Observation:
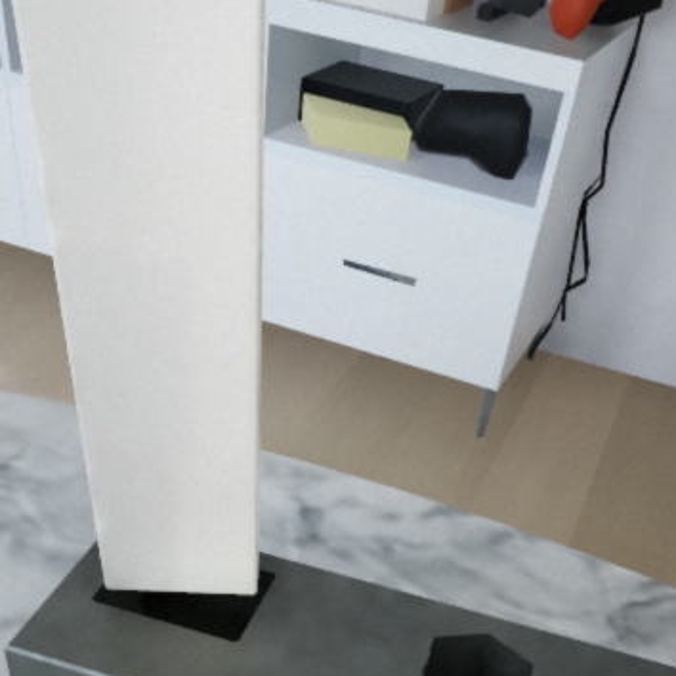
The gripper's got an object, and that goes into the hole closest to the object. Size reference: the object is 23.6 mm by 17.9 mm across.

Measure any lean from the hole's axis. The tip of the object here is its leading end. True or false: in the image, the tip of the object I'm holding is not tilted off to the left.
True

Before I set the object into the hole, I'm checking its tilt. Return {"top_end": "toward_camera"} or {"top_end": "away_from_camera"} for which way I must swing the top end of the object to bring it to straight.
{"top_end": "away_from_camera"}

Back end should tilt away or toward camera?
away

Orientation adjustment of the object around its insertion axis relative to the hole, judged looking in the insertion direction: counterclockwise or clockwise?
clockwise

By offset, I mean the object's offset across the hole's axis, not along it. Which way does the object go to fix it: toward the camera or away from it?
Toward the camera, 4 mm.

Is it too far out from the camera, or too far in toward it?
Too far out from the camera, 4 mm.

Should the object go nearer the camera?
Yes
